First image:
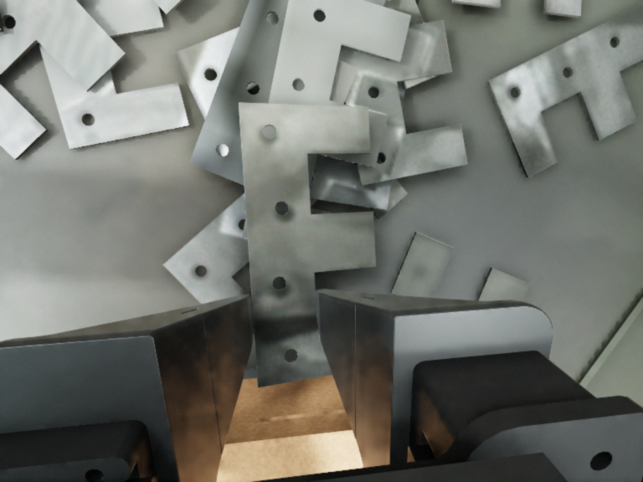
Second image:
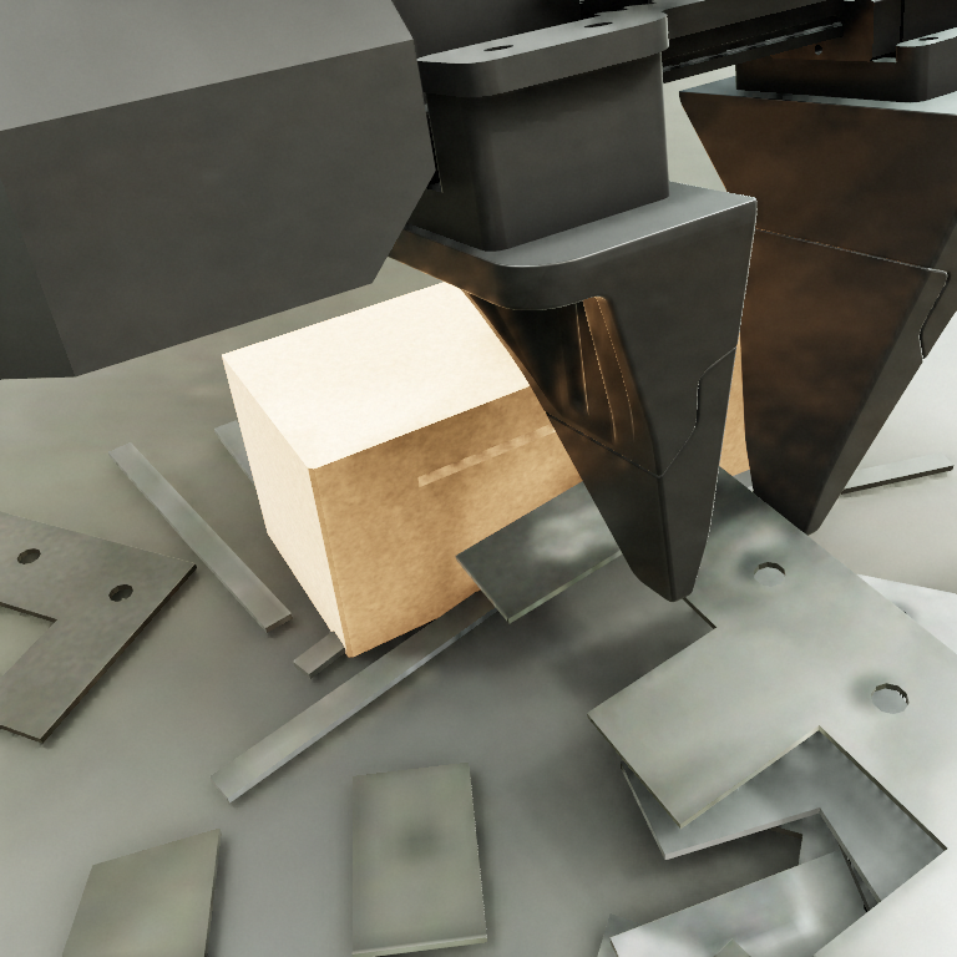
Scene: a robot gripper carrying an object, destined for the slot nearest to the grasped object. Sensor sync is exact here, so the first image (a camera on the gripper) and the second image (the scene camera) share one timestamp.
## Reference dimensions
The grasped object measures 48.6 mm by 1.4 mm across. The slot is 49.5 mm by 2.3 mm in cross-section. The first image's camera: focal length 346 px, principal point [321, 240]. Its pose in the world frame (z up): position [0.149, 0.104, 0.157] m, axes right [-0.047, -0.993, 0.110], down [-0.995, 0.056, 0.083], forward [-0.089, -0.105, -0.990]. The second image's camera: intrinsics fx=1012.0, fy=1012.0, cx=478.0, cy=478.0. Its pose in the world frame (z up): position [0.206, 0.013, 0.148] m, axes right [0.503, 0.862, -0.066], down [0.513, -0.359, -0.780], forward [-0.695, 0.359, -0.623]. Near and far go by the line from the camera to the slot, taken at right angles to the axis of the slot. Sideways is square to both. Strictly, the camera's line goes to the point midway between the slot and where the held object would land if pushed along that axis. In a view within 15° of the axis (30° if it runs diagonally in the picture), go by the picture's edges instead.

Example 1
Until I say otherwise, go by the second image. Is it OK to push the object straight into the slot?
Not yet. Turn the object 9.2 deg clockwise, as seen from its rear end. Move the object 0.0037 m up in the image and 0.0046 m closer to the camera. Then slide it straight in.
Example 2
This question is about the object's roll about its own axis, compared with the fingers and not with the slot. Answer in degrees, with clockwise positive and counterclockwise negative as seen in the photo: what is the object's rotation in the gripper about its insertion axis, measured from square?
-9.5°
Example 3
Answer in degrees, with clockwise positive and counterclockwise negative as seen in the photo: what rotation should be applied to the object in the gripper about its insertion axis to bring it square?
+9.5°
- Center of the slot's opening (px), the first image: [323, 413]
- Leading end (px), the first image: [321, 375]
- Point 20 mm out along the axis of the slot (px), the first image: [321, 361]
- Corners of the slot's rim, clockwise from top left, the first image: [256, 418], [388, 404], [390, 408], [255, 422]
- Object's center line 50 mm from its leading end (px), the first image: [314, 245]
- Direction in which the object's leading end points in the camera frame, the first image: [0.06, 1.00, 0.05]
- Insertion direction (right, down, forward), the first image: [0.05, 0.99, 0.09]
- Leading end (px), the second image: [567, 492]
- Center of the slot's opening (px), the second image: [534, 435]
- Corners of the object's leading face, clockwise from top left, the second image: [455, 555], [672, 428], [672, 433], [456, 560]
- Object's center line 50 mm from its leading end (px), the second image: [756, 674]
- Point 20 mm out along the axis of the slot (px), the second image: [596, 490]
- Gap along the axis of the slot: 0.0116 m
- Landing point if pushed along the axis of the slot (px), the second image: [533, 460]
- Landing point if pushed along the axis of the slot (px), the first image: [323, 404]
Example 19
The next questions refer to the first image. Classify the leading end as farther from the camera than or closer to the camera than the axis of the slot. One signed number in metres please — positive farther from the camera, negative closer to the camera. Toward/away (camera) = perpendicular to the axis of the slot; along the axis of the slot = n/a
0.0059
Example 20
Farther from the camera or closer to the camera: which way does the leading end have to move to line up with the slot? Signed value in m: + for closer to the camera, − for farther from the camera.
0.0059
